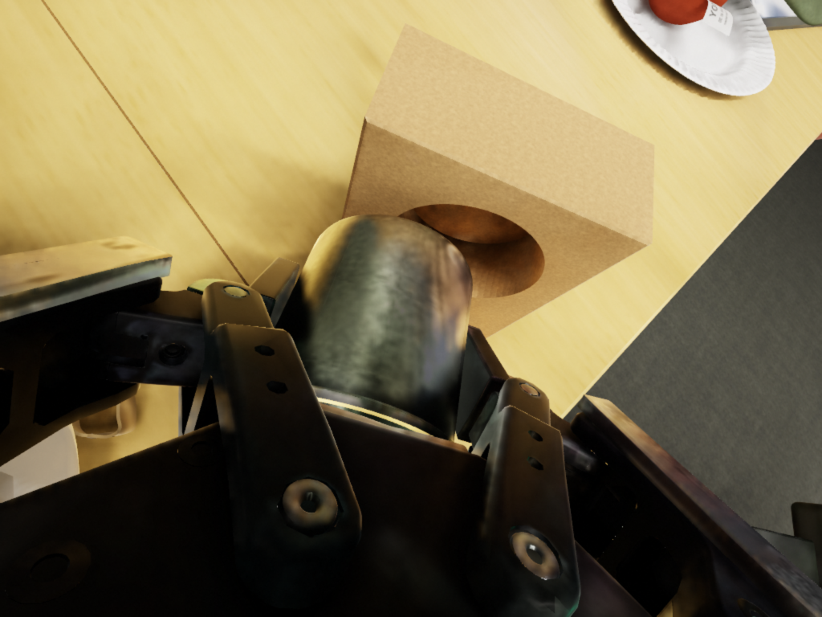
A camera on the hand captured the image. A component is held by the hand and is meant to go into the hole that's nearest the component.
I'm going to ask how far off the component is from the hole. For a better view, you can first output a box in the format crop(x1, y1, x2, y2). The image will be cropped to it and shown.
crop(140, 0, 620, 480)
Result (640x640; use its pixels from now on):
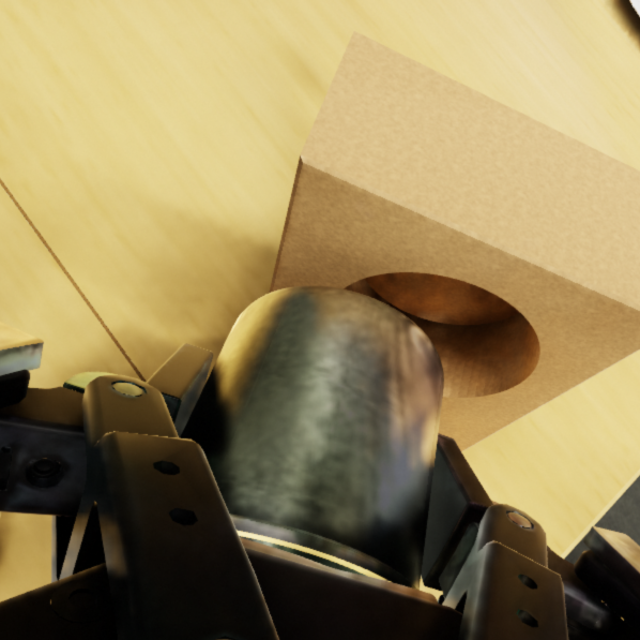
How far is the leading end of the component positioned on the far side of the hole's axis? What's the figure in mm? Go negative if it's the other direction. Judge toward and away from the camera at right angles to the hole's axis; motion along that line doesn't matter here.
-2
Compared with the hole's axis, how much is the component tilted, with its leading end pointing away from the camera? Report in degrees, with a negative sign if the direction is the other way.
+9
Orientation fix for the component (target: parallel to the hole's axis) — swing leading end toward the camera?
yes
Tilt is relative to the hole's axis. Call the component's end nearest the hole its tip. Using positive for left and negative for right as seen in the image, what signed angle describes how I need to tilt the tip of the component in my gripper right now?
-2°
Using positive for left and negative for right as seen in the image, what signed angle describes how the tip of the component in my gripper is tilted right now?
2°
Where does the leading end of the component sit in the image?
(338, 360)
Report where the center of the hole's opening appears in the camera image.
(428, 345)
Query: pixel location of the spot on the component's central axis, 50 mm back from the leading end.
(286, 538)
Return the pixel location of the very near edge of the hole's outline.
(456, 279)
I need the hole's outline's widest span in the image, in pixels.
217 px
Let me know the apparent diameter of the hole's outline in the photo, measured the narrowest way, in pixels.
119 px
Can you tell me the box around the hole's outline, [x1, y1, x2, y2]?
[326, 272, 539, 397]
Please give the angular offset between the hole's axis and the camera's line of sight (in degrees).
58°
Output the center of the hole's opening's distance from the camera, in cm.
15.2 cm
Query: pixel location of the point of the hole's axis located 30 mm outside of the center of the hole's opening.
(404, 442)
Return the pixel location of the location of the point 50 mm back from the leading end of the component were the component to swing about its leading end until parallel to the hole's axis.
(279, 544)
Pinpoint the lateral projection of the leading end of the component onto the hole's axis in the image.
(418, 386)
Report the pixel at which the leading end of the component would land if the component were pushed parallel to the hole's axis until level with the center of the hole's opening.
(352, 320)
